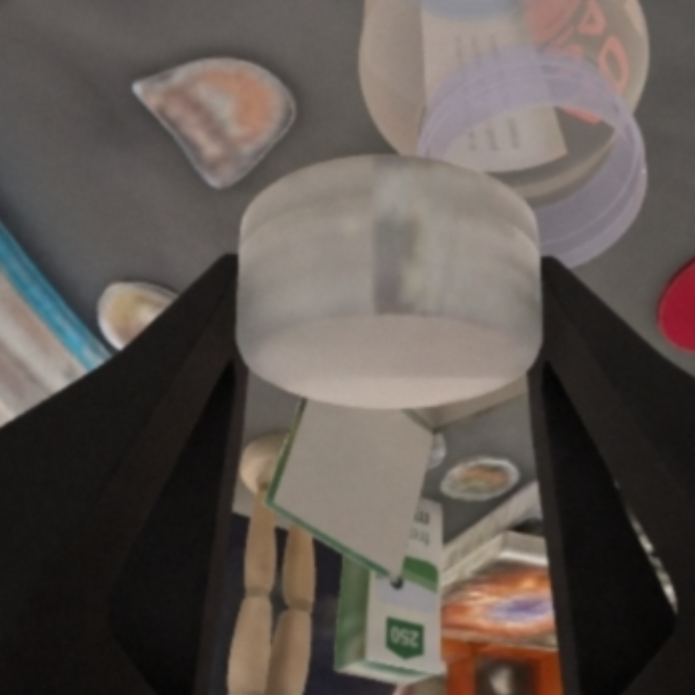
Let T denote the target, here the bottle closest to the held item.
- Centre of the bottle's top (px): (537, 197)
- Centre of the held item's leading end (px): (389, 235)
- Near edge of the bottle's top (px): (533, 100)
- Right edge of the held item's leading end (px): (536, 223)
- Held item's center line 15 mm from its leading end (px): (389, 330)
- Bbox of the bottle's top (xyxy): [422, 100, 647, 279]
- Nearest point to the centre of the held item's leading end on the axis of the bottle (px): (544, 231)
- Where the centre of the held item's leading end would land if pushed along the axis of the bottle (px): (390, 200)
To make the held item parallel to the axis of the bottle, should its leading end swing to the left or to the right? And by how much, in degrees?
Left, 2 degrees
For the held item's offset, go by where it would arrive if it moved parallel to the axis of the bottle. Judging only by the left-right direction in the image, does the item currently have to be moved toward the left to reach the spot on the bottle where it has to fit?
No
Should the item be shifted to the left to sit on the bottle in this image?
No
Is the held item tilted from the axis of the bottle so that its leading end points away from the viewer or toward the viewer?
Toward
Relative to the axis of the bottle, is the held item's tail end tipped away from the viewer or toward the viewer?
Away
